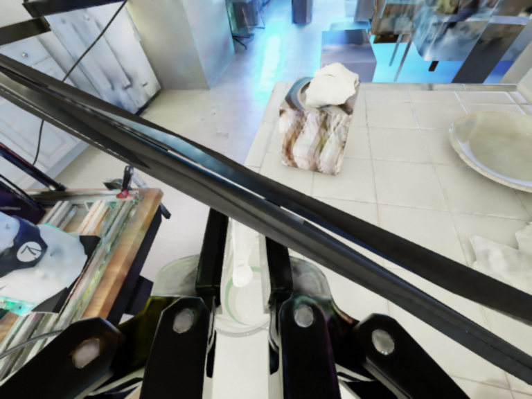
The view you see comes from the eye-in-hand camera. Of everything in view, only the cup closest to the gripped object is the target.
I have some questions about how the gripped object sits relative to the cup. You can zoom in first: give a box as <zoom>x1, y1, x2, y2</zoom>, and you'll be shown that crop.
<zoom>180, 199, 380, 399</zoom>
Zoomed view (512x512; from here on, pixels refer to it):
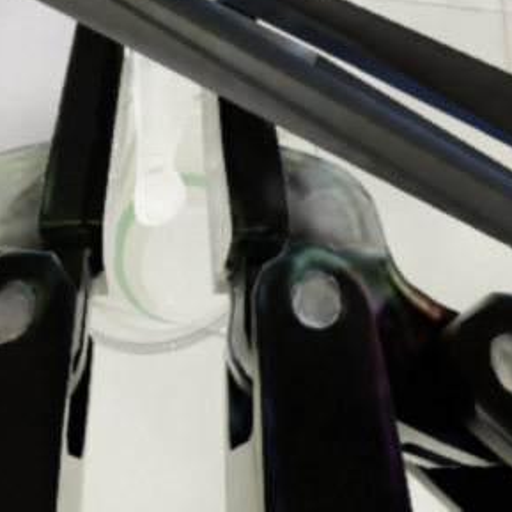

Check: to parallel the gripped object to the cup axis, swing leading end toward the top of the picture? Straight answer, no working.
no

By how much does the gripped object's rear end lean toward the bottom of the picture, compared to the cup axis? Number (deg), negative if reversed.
2

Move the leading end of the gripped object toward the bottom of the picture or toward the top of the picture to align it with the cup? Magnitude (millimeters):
7.7 mm up

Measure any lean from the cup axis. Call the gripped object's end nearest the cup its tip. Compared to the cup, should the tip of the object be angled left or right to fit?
Right.

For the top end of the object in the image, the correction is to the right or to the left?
left

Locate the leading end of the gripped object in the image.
(150, 224)

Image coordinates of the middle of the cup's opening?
(154, 202)

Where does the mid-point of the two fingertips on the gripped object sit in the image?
(167, 35)

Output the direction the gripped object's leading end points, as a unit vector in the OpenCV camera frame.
[-0.13, 0.56, 0.82]

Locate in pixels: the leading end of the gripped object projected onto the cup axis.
(154, 202)

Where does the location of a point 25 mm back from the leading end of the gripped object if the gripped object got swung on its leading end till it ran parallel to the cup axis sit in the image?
(135, 204)

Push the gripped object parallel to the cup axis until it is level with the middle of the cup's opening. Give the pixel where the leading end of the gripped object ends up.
(150, 224)

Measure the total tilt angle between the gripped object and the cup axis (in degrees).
13
